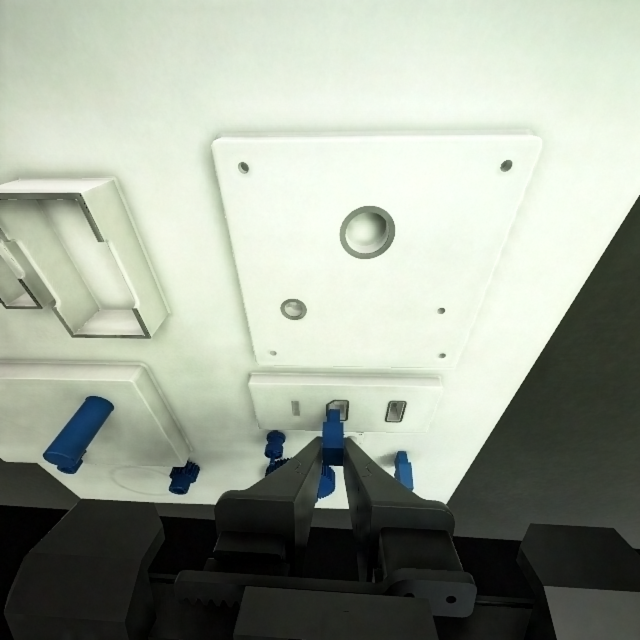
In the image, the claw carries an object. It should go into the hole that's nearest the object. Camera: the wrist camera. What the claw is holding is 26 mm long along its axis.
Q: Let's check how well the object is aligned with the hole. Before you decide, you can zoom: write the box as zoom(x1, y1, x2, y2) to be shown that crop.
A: zoom(290, 380, 390, 480)
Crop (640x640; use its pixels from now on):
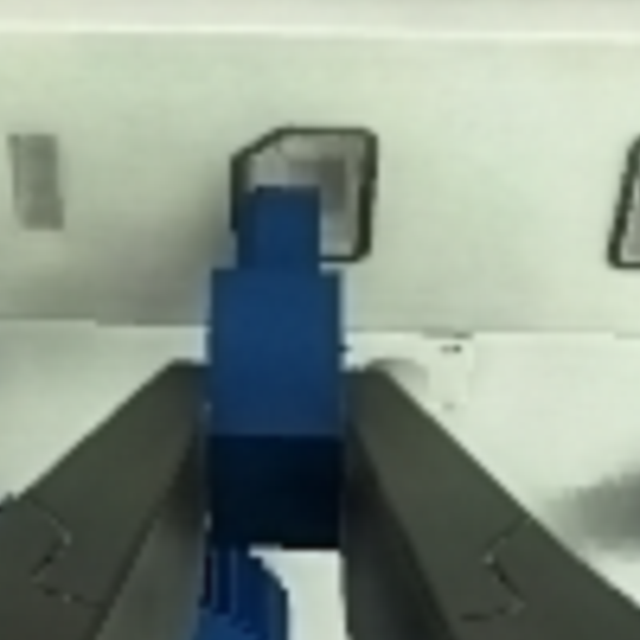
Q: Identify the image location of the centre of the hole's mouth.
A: (302, 197)
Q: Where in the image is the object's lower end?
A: (279, 235)
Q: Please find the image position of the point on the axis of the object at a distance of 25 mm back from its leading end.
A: (274, 482)
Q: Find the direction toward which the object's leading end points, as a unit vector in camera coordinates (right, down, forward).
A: [0.05, -0.63, 0.77]
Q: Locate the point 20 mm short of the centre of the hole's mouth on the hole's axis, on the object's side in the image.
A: (305, 383)
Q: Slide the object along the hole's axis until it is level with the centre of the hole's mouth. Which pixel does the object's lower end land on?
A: (279, 205)
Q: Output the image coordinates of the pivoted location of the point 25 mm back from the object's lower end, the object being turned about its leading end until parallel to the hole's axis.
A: (280, 479)
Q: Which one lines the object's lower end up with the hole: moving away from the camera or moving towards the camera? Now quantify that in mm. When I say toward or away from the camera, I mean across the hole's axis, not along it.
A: towards, 1 mm
